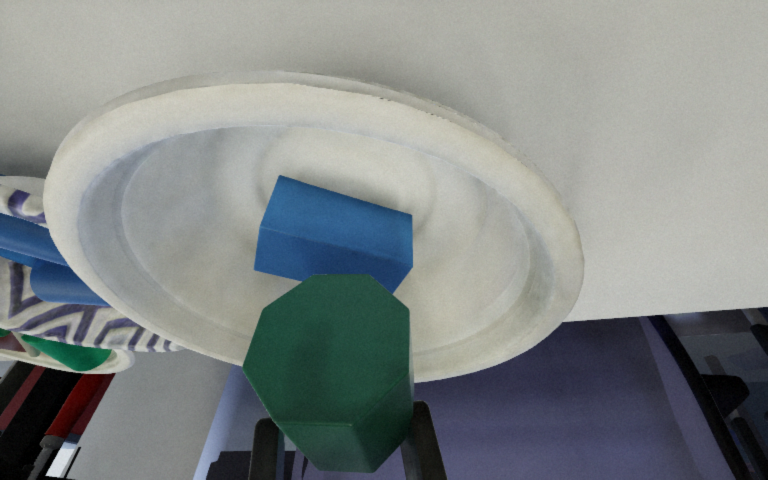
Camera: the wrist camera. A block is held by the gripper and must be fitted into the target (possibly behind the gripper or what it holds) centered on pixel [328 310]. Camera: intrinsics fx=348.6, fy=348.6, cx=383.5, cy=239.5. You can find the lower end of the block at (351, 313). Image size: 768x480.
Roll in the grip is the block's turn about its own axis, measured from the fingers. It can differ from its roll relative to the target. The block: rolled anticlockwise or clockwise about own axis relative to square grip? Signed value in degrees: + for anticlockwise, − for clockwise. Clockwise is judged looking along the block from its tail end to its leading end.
12
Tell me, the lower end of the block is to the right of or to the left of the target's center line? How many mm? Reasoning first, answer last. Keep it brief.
Leading end at (351, 313), target at (328, 310)
Gap along the axis ≈ 3.2 mm
Pushed straight in, it lands at (352, 304)
Its miss has a component of 23.3 px to the right
Scale that way ≈ 3.06 px/mm
Offset = 23.3 / 3.06 = 7.6 mm
Final answer: Right, 7.6 mm
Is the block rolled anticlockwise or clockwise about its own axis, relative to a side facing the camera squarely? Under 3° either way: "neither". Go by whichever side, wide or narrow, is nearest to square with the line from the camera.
Anticlockwise
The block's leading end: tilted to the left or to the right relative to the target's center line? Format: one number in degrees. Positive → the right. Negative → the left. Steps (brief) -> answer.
Leading end at (351, 313)
30 mm back along its center line: (337, 413)
If it were straight, that would be at (338, 416)
The difference has a component of 1.6 px to the left
At about 3.88 px/mm, that's 1.6 / 3.88 = 0.4 mm
Its tail end leans asin(0.4 / 30) = 1° that way, so its leading end points to the right
Final answer: 1
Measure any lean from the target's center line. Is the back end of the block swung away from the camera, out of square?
No
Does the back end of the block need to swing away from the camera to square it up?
Yes
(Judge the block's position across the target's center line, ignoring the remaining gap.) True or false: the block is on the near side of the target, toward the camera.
True
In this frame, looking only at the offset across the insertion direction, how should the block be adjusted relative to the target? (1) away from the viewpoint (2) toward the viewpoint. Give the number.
1
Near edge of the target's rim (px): (346, 128)
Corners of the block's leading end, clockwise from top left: (307, 273), (374, 272), (386, 344), (334, 343)
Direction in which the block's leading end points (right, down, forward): [0.06, -0.71, 0.70]
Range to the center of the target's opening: 12.0 cm
